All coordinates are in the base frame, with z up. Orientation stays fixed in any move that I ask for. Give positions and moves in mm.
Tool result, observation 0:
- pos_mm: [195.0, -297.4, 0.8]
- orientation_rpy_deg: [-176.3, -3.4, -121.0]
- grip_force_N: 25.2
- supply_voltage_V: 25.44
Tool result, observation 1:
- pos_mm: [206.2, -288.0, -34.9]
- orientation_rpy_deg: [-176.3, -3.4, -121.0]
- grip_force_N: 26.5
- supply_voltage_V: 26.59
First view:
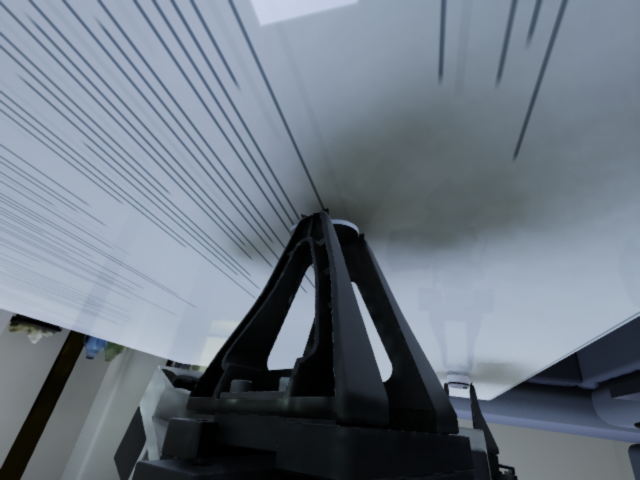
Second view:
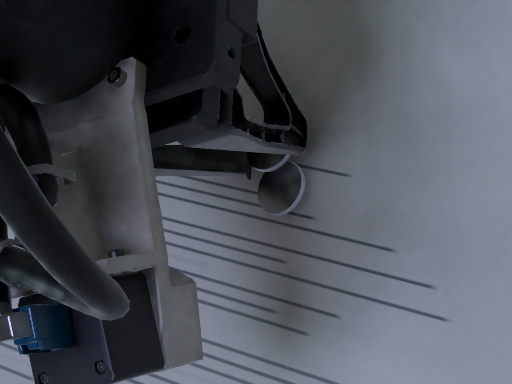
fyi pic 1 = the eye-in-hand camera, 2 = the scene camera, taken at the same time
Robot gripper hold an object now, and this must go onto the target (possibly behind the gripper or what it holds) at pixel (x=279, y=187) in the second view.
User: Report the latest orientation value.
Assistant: [-176.3, -3.4, -121.0]
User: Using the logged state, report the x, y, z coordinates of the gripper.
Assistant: [206.2, -288.0, -34.9]
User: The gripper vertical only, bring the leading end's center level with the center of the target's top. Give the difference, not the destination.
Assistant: [0.0, 0.0, -0.9]
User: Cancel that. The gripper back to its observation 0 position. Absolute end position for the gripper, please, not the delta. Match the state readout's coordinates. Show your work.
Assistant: Now at [206.2, -288.0, -34.9]
Move by [-11.2, -9.4, 35.7]
x: 206.2 - 11.2 = 195.0
y: -288.0 - 9.4 = -297.4
z: -34.9 + 35.7 = 0.8
Answer: [195.0, -297.4, 0.8]
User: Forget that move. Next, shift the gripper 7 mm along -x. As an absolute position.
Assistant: [199.2, -288.0, -34.9]
